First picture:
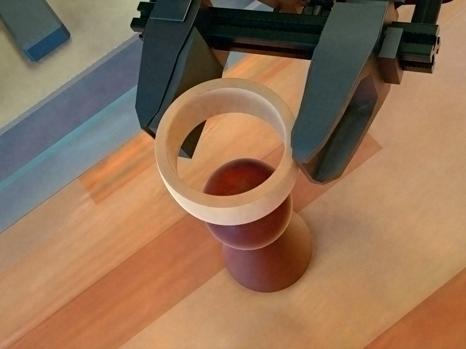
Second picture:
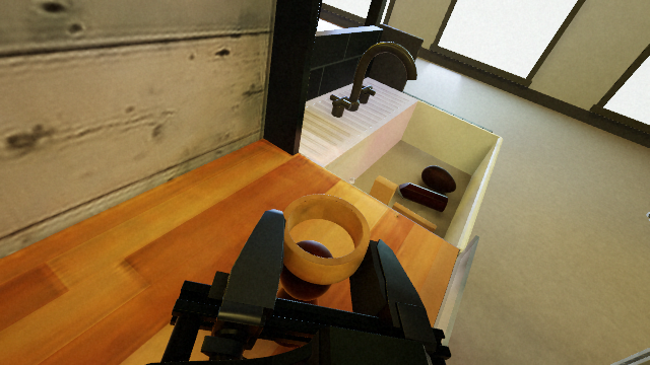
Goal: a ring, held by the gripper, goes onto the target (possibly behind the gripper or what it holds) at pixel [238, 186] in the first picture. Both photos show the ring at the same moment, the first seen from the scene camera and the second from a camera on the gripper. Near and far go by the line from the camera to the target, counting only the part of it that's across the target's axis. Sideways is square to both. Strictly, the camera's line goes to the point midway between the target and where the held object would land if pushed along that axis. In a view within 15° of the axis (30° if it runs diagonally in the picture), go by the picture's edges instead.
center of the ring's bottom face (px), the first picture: [231, 161]
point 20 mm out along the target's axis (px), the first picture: [227, 161]
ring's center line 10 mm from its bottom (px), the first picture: [227, 147]
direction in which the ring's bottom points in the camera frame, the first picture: [0.11, 0.39, 0.92]
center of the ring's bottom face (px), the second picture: [320, 245]
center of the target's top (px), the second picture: [313, 251]
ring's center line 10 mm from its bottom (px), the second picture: [324, 232]
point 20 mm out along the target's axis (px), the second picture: [321, 225]
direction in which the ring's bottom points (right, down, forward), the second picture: [-0.16, 0.74, 0.66]
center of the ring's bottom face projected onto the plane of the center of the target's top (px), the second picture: [316, 258]
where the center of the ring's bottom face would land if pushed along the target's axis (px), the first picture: [237, 174]

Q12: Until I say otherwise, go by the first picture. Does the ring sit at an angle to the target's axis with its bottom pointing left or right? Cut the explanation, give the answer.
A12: left

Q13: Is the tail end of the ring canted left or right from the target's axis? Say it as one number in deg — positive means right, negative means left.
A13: 3.8

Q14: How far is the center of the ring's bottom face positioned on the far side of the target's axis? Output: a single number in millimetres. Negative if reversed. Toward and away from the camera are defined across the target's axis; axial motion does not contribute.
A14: 4.1

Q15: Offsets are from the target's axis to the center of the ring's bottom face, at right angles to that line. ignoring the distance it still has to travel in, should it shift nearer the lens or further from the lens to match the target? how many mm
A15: nearer the lens, 4.1 mm
